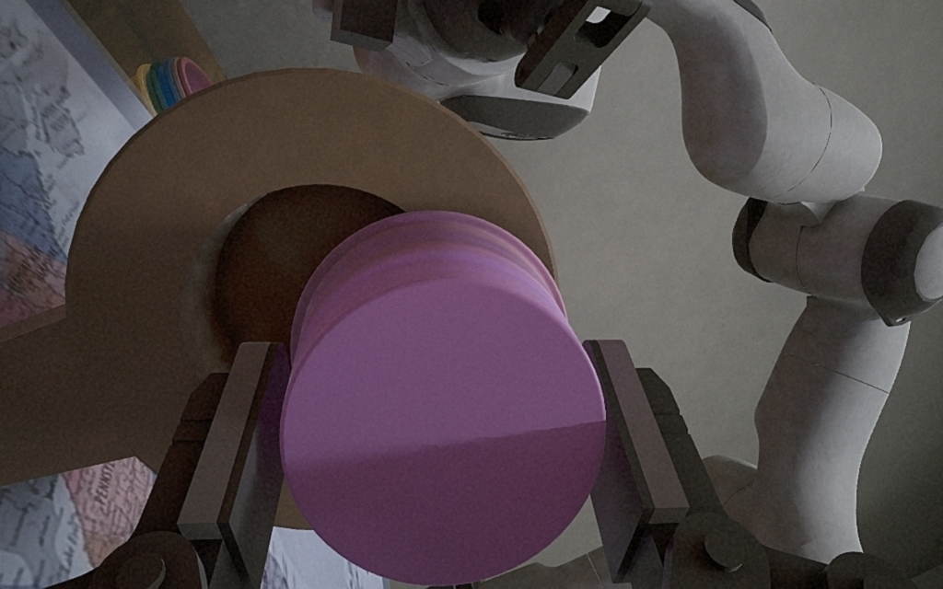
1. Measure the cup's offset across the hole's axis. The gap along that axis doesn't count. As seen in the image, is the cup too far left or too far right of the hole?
Too far right
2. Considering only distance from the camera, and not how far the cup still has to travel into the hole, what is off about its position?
It is too far from the camera
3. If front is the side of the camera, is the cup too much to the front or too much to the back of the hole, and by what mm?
Too much to the back, 3.2 mm.
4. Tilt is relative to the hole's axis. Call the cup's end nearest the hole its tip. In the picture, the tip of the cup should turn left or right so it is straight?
left
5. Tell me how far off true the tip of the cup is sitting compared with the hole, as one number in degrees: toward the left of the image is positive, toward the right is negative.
-2.0°
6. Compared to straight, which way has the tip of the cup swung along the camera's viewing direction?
Away from the camera
